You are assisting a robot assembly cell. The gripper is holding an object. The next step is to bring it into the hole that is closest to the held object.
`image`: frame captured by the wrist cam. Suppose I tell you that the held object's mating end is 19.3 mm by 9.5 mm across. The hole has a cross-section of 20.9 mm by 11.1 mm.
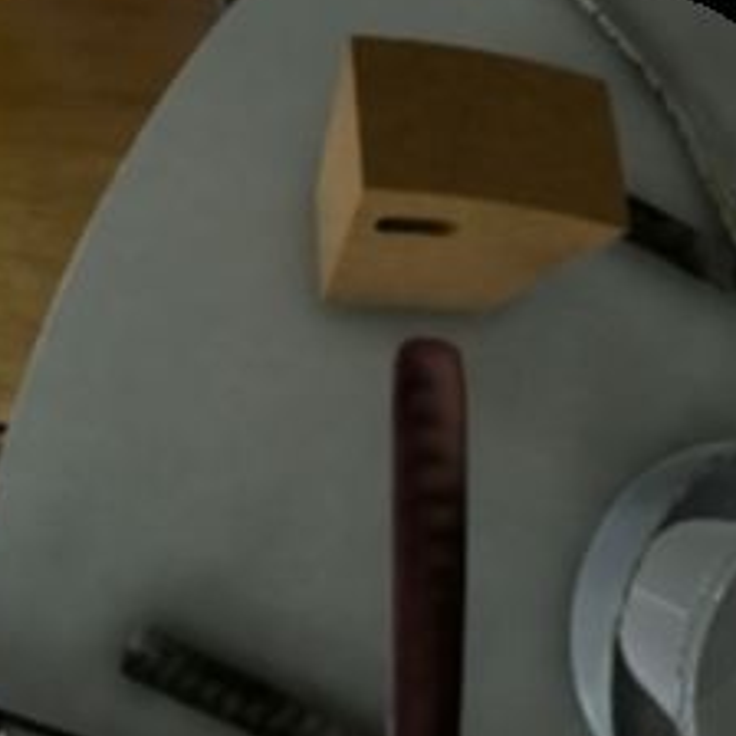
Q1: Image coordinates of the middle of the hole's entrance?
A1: (417, 226)
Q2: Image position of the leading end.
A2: (425, 340)
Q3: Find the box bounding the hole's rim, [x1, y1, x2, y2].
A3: [375, 217, 460, 235]
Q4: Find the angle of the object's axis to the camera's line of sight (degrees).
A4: 73
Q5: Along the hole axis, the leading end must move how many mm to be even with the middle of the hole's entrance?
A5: 33.2 mm
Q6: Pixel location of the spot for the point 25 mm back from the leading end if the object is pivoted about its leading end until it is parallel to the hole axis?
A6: (428, 432)
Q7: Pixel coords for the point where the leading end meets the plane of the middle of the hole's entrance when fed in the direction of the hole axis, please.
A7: (419, 227)
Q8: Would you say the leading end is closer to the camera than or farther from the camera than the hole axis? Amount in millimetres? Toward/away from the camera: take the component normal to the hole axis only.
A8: Can't tell exactly from this view: probably between 4.0 mm closer and 7.0 mm farther. I'd look again from closer, or from another side.
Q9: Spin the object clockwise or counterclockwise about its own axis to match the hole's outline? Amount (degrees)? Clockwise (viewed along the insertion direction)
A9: 2° clockwise
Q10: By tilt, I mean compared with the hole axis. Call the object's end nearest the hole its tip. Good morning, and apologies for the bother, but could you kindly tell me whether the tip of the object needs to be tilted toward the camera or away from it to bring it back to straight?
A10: Toward
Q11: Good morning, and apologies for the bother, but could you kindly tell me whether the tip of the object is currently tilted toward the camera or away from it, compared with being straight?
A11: Away
